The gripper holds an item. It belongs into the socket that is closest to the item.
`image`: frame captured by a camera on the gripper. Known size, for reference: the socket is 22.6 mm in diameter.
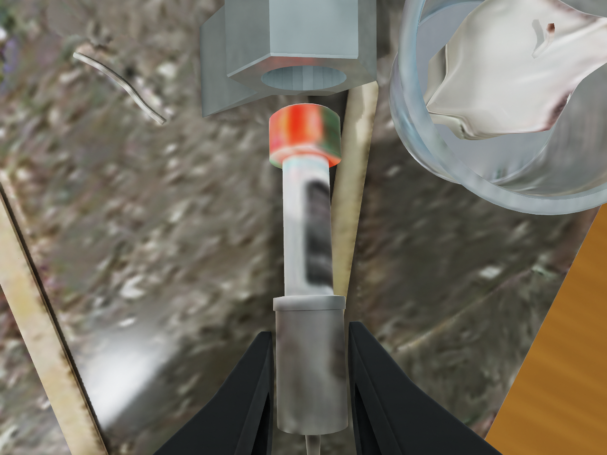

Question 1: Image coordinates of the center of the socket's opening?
[303, 79]
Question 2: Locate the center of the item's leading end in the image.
[304, 117]
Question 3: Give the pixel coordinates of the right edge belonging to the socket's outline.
[346, 78]
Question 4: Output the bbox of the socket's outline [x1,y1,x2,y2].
[260, 65, 346, 90]
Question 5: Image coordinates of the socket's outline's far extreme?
[303, 90]
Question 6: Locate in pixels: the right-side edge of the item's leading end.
[339, 116]
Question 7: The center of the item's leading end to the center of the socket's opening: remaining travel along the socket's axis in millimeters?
9 mm
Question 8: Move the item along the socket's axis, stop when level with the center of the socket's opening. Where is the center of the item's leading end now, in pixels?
[303, 85]
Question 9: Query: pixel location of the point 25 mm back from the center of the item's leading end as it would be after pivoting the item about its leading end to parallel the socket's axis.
[305, 206]
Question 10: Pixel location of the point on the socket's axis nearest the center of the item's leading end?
[304, 112]
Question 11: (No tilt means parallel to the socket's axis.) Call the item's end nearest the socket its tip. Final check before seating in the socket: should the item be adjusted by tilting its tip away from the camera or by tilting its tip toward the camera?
It should be adjusted by tilting its tip 14° toward the camera.
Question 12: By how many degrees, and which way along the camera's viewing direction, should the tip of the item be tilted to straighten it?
14° toward the camera
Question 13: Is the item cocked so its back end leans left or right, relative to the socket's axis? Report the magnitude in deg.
1° right
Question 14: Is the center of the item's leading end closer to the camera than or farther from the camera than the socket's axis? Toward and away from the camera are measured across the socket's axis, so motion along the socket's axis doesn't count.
farther
